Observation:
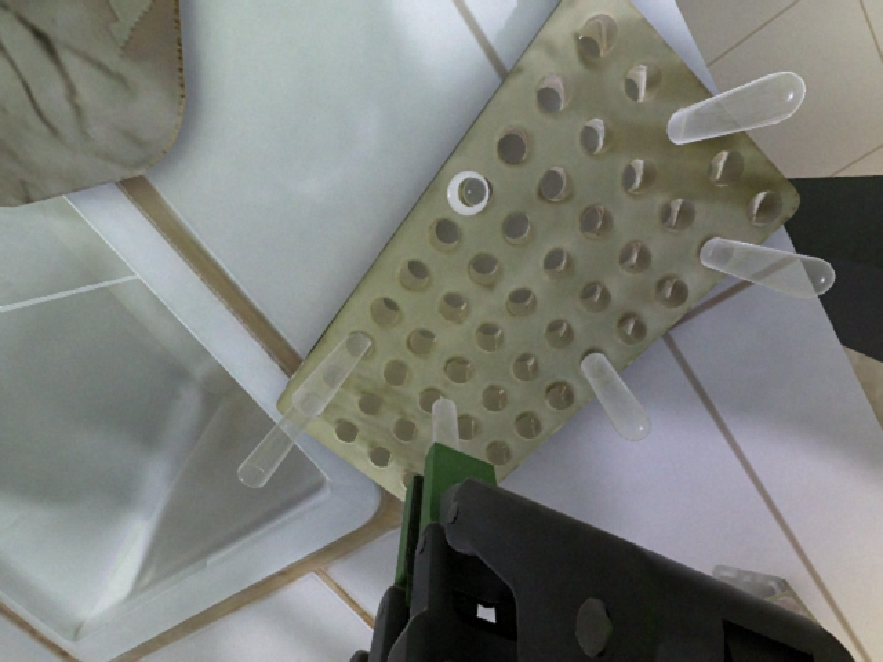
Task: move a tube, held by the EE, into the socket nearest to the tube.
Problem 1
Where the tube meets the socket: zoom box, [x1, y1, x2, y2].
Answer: [390, 360, 530, 500]
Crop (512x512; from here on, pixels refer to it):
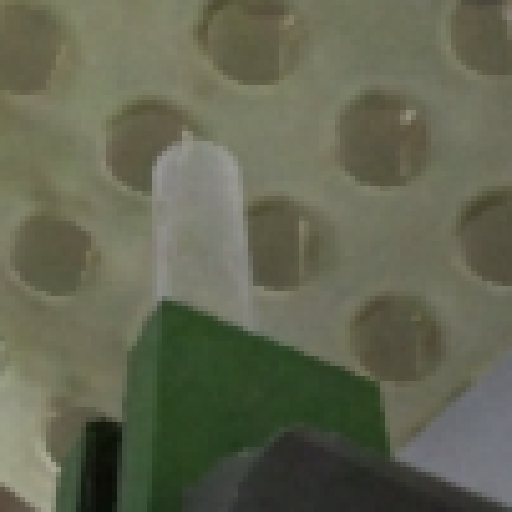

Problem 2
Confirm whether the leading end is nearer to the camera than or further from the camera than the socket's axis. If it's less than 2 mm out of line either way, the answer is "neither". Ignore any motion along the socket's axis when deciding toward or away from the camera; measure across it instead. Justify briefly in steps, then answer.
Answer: Leading end at [195, 176], socket at [151, 154]
Gap along the axis ≈ 1.3 mm
Pushed straight in, it lands at [196, 170]
Its miss has a component of 7.6 px further from the camera
Scale that way ≈ 6.73 px/mm
Offset = 7.6 / 6.73 = 1.1 mm
So: neither

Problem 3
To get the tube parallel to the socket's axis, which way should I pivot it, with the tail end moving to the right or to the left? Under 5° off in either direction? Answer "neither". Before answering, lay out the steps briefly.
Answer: Leading end at [195, 176]
20 mm back along its center line: [201, 267]
If it were straight, that would be at [180, 265]
The difference has a component of 21.4 px to the right
At about 8.71 px/mm, that's 21.4 / 8.71 = 2.5 mm
Its tail end leans asin(2.5 / 20) = 7° that way, so its leading end points to the left
So: Left

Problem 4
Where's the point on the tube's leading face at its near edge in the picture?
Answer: [203, 137]

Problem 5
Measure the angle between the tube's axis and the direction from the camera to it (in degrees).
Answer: 31°

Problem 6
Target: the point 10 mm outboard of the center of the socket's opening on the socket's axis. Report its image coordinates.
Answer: [141, 194]
